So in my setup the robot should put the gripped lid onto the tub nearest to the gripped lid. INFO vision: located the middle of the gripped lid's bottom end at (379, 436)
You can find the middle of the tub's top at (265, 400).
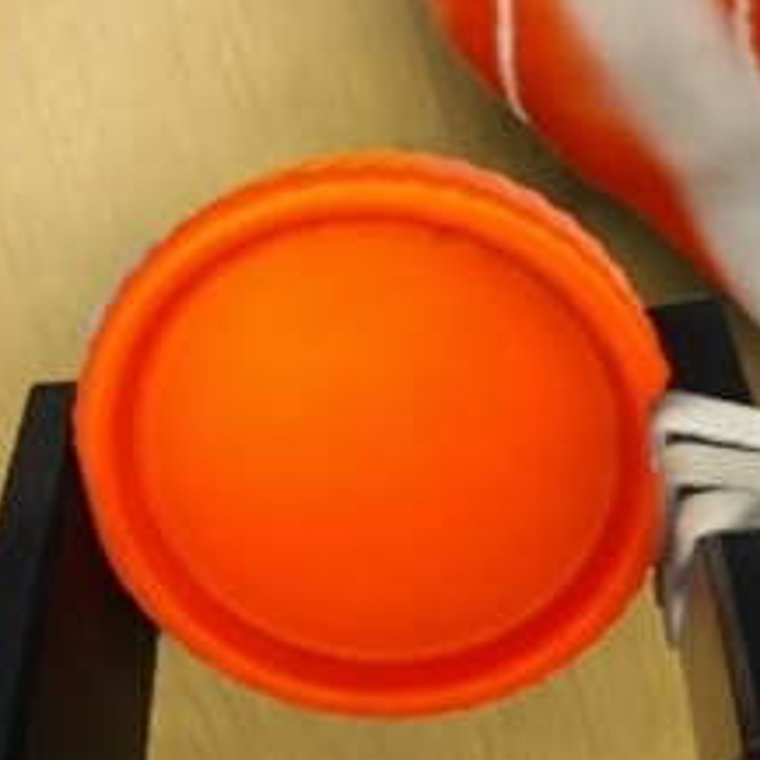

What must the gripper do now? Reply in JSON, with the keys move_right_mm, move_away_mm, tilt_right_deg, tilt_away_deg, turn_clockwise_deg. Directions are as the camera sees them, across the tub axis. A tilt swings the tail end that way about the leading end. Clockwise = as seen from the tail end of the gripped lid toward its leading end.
{"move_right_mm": -11.9, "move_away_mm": 8.0, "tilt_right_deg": 7, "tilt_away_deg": 1, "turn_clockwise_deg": 0}

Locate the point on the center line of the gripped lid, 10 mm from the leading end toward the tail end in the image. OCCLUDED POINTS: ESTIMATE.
(365, 482)

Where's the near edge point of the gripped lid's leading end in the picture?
(427, 152)

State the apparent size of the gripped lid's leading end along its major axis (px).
562 px

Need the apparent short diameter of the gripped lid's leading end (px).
514 px

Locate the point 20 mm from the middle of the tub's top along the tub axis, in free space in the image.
(242, 476)

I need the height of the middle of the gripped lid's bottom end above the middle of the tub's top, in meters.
0.0234 m

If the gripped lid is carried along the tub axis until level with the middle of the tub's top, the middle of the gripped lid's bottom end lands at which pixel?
(377, 353)

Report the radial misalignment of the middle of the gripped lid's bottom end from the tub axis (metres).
0.0143 m
